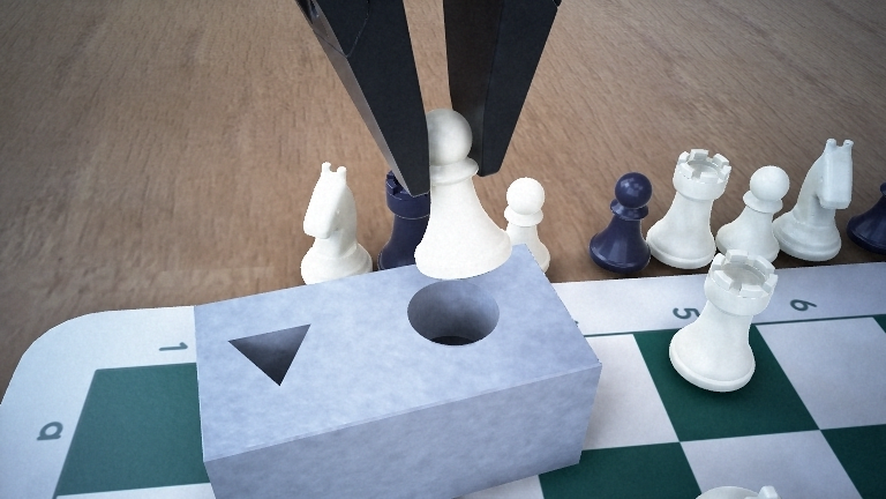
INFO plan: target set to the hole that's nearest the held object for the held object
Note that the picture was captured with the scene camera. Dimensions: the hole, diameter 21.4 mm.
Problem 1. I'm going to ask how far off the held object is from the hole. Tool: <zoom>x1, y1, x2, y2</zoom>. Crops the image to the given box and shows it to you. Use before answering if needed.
<zoom>190, 79, 610, 499</zoom>
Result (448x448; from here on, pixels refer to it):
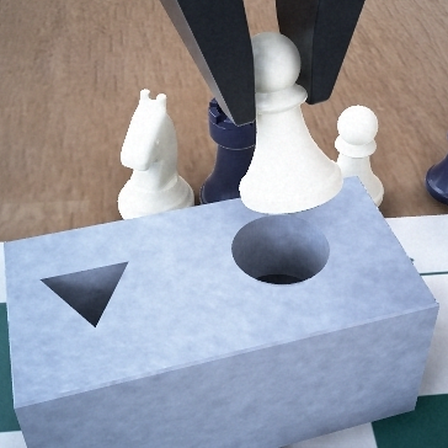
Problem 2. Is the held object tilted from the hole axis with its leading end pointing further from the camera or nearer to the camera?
nearer
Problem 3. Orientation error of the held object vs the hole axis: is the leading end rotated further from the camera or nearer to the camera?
nearer
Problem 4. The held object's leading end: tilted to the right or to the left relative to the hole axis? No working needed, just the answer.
right
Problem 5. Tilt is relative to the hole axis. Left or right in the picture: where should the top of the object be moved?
Right
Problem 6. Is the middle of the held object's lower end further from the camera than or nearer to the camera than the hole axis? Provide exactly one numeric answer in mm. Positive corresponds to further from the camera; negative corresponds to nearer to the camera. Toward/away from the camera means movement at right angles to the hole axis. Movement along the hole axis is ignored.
-3.2
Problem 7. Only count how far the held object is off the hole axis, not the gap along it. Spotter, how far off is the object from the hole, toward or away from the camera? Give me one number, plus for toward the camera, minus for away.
+3.2 mm
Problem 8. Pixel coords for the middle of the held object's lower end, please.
[292, 192]
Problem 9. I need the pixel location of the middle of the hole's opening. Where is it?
[280, 248]
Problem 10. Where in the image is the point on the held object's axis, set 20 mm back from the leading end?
[275, 97]
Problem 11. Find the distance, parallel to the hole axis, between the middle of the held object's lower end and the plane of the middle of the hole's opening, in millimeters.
18.7 mm
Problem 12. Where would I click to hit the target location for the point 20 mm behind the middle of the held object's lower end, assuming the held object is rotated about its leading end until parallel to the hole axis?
[296, 109]
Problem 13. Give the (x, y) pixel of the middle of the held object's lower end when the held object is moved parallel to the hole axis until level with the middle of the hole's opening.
[289, 258]
